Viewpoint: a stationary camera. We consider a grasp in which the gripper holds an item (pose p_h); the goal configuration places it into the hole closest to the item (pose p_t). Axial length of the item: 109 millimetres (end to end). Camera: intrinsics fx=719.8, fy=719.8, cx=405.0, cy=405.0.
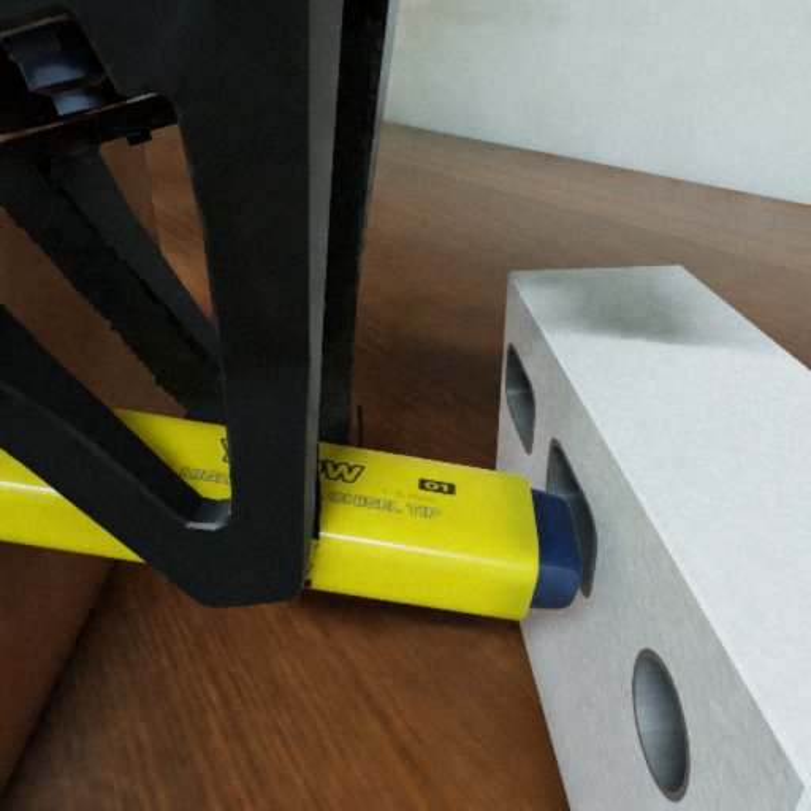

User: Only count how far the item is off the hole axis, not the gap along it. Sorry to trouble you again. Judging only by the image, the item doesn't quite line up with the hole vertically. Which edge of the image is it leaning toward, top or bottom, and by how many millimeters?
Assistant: Bottom, 6.1 mm

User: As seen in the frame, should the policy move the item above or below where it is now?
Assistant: Above

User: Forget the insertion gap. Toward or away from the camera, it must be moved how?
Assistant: Away from the camera

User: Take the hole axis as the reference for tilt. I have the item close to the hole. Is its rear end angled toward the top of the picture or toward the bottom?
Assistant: Top

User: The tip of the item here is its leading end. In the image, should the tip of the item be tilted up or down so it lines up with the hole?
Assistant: up
